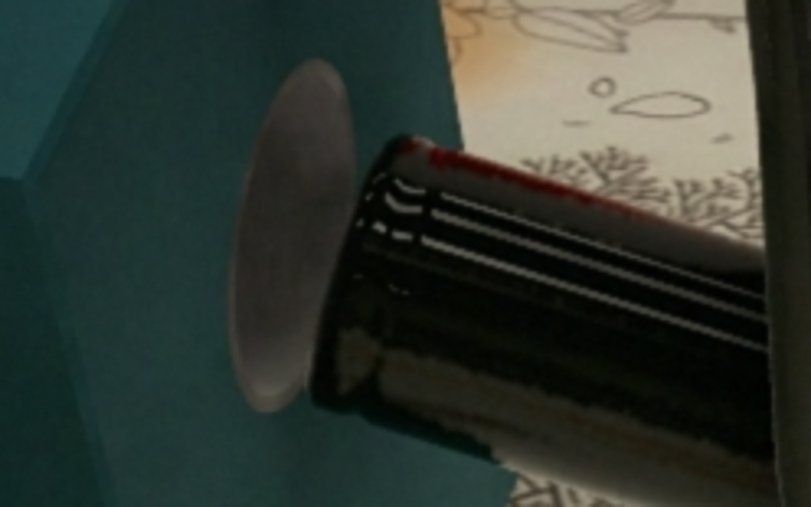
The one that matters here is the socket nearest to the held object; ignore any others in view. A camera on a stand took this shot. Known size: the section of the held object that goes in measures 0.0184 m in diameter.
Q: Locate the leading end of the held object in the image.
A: (345, 265)
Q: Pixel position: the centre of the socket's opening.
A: (293, 237)
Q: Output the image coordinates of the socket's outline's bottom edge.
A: (268, 397)
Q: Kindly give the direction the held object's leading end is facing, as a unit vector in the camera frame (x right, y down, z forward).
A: [-0.95, -0.30, 0.02]
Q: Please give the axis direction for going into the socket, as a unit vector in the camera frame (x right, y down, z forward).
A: [-0.96, -0.15, 0.23]
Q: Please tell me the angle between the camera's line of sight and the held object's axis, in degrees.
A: 84
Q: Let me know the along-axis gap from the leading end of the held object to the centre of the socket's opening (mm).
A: 3
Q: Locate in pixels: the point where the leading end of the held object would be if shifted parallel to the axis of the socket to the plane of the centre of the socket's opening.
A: (297, 257)
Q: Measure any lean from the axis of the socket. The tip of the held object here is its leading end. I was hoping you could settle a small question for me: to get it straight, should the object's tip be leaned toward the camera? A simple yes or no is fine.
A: No
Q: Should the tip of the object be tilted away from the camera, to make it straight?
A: Yes
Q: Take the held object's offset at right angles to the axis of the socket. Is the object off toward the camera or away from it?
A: away
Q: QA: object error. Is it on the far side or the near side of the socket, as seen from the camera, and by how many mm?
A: Far side, 1 mm
